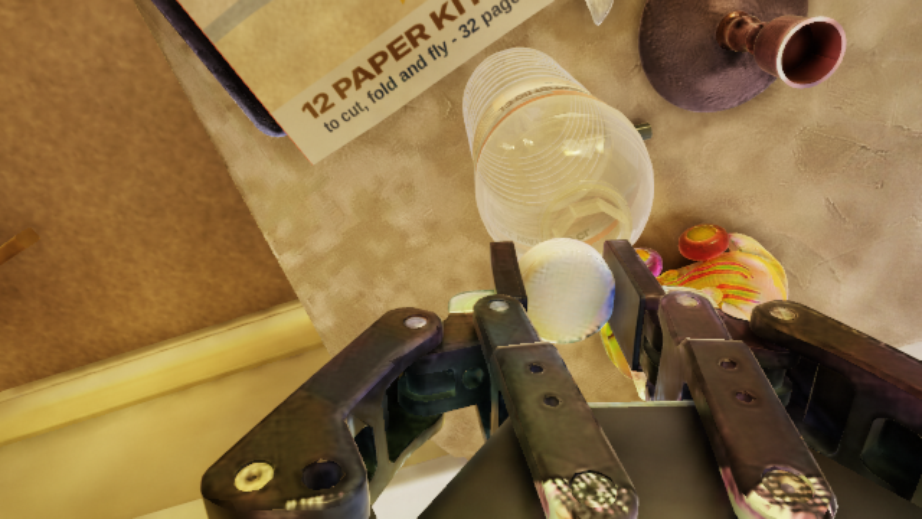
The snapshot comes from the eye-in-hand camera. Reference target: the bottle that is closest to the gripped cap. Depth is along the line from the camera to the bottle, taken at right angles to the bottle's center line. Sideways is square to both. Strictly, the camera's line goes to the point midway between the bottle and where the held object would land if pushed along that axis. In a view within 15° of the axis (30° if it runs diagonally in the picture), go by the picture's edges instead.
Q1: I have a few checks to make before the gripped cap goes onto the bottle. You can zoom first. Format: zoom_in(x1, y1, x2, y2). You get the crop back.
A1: zoom_in(460, 150, 710, 400)
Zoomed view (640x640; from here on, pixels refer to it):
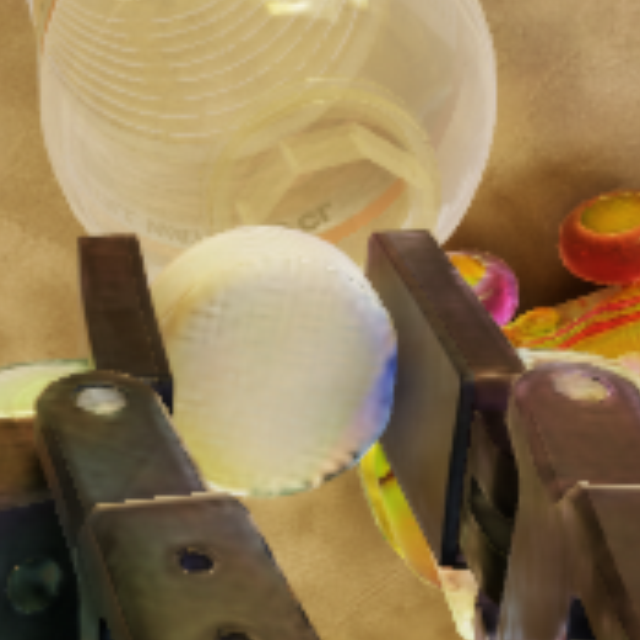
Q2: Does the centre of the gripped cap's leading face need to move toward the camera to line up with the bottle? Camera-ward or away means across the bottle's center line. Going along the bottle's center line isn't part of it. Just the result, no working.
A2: Yes
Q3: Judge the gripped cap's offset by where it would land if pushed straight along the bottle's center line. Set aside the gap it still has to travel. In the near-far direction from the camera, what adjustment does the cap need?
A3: Move it nearer the camera.
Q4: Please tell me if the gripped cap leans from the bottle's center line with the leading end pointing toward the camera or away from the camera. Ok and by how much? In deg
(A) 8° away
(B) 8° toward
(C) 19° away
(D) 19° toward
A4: A
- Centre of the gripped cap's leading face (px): (255, 346)
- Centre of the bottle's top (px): (343, 239)
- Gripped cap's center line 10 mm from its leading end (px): (271, 382)
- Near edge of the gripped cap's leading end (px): (202, 238)
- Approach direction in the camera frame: [-0.05, -0.47, 0.88]
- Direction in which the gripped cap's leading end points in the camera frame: [-0.02, -0.34, 0.94]
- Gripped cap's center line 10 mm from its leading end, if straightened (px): (273, 393)
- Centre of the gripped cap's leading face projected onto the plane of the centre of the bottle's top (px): (237, 300)
